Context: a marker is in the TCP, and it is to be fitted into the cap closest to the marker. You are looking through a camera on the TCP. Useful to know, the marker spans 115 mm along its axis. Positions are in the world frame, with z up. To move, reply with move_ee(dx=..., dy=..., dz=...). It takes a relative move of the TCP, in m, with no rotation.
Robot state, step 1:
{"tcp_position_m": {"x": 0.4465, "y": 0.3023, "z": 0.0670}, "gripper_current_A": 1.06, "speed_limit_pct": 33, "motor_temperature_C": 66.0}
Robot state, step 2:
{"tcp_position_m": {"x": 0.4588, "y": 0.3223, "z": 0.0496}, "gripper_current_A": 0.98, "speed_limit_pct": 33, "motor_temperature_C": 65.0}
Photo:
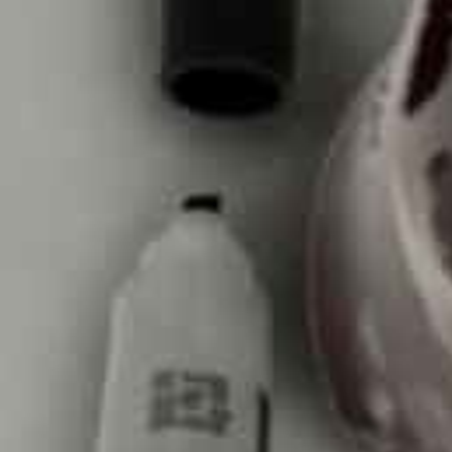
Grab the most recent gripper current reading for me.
0.98 A
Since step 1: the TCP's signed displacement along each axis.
{"x": 0.0123, "y": 0.0200, "z": -0.0174}
